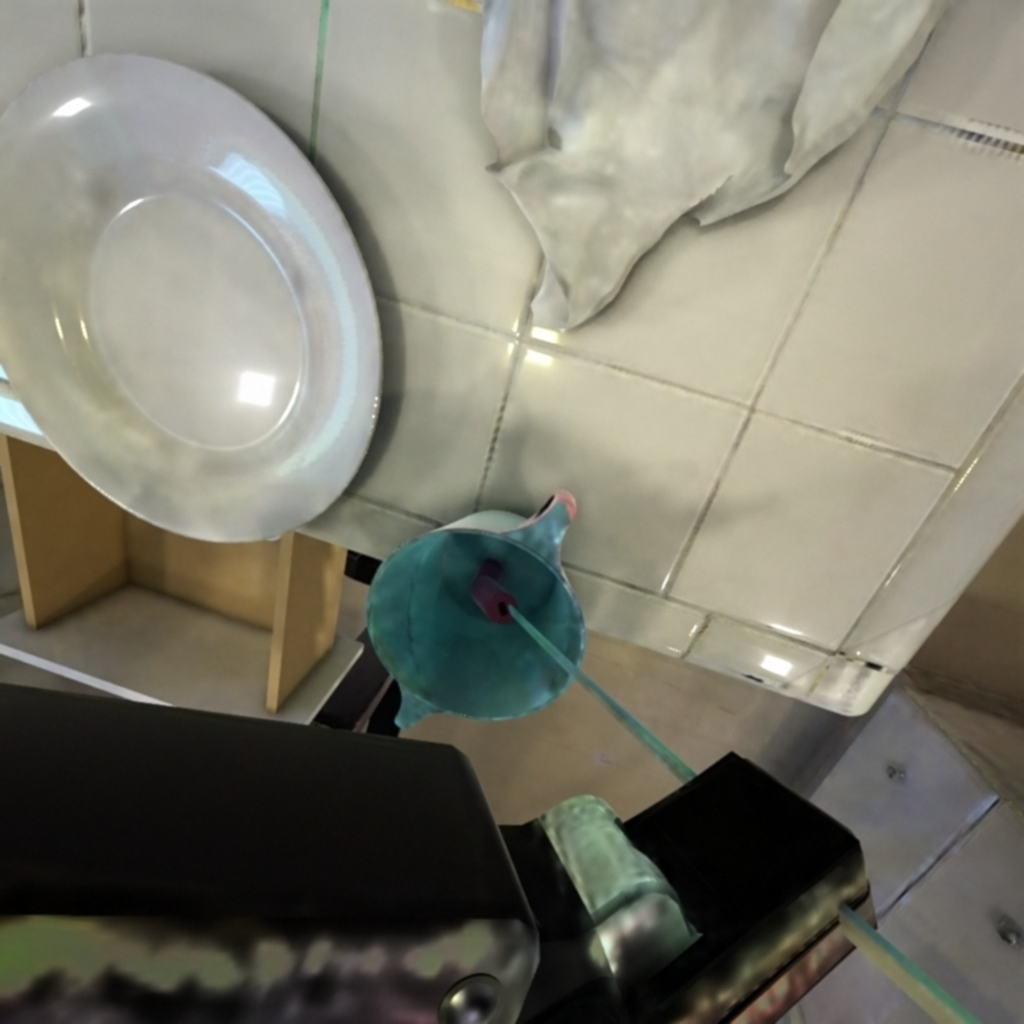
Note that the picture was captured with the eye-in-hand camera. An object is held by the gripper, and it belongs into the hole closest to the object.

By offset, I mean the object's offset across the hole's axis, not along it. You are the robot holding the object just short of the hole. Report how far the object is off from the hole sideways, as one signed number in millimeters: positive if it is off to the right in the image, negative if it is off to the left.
+1 mm

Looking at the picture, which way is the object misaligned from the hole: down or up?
Up
